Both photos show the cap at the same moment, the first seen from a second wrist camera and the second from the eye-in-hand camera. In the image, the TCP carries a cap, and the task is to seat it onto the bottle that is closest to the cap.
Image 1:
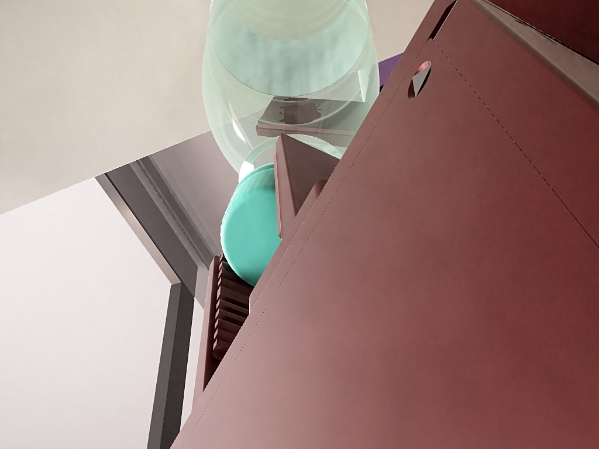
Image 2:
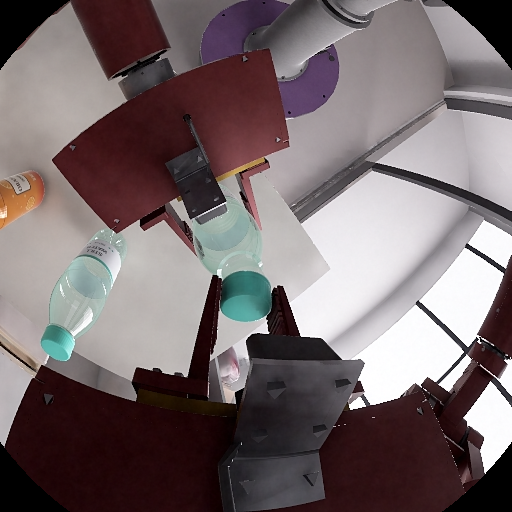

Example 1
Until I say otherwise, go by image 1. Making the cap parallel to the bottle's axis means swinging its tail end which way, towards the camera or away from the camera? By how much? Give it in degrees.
17° away
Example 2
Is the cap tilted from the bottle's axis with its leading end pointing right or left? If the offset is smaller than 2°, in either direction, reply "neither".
right
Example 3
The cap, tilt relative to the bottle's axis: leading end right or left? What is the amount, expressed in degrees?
8° right
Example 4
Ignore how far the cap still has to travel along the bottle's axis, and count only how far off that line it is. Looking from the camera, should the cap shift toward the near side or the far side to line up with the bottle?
Far side
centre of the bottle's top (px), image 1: x=294, y=183
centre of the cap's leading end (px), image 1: x=287, y=216
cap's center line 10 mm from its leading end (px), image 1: x=282, y=231
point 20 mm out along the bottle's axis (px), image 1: x=295, y=227
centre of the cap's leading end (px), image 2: x=245, y=288
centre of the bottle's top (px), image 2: x=240, y=272
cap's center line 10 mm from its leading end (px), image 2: x=245, y=300
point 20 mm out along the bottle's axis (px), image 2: x=247, y=288
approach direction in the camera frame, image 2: [-0.27, -0.47, 0.84]
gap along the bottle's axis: 16.0 mm
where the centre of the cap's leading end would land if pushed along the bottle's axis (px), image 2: x=240, y=275
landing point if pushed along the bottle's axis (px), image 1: x=286, y=181
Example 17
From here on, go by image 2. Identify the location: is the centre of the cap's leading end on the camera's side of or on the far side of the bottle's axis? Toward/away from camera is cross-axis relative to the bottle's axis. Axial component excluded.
far side
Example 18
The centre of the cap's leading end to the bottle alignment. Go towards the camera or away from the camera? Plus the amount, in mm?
2.2 mm towards
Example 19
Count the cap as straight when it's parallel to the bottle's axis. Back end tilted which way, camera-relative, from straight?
Away from the camera.
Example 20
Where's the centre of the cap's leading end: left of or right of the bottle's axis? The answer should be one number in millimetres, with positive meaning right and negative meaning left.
-1.0
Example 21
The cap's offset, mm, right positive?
-1.0 mm
